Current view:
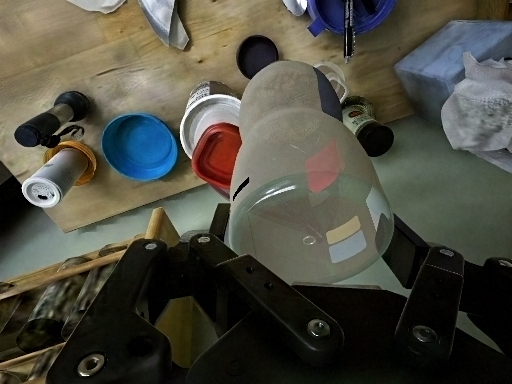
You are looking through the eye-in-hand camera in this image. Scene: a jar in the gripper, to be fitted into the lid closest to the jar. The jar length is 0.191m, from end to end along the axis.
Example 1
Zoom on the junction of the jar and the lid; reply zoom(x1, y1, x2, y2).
zoom(160, 0, 430, 270)
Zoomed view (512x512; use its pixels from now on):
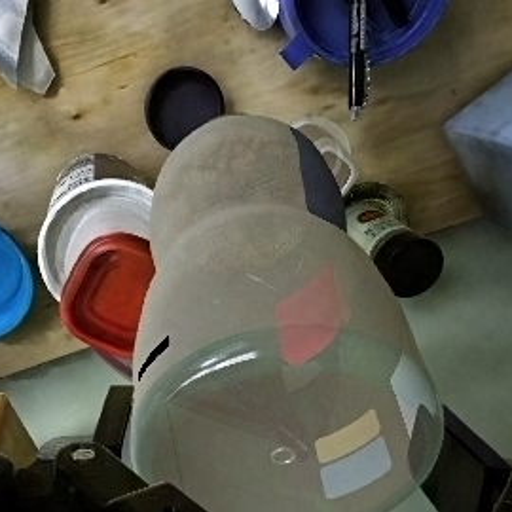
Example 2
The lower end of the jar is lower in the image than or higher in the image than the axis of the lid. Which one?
lower
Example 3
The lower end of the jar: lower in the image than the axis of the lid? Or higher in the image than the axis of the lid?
lower
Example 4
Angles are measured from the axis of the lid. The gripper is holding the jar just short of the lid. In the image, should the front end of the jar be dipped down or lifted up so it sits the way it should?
down
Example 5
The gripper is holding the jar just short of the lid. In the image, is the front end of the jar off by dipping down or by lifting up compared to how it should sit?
up
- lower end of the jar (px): [234, 170]
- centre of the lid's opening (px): [185, 111]
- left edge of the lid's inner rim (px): [148, 112]
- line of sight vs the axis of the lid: 10°
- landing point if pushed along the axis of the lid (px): [182, 119]
